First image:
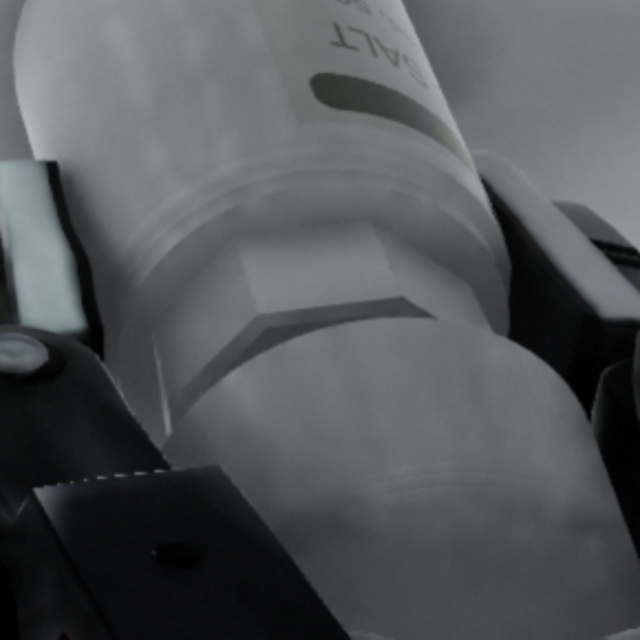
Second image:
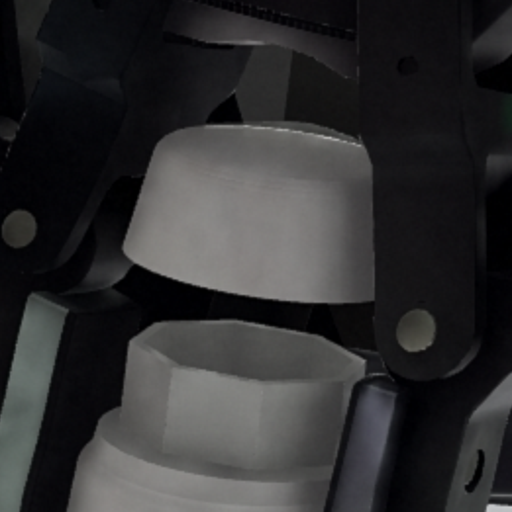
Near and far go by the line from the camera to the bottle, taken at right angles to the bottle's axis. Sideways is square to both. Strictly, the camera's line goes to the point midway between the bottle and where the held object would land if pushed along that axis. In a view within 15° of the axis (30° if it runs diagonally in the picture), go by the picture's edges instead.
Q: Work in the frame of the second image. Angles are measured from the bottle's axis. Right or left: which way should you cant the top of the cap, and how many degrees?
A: Left, 2 degrees

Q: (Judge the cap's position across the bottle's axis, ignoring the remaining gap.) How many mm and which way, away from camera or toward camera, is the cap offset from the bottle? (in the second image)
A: 2.4 mm away from the camera.

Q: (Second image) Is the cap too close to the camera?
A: No.
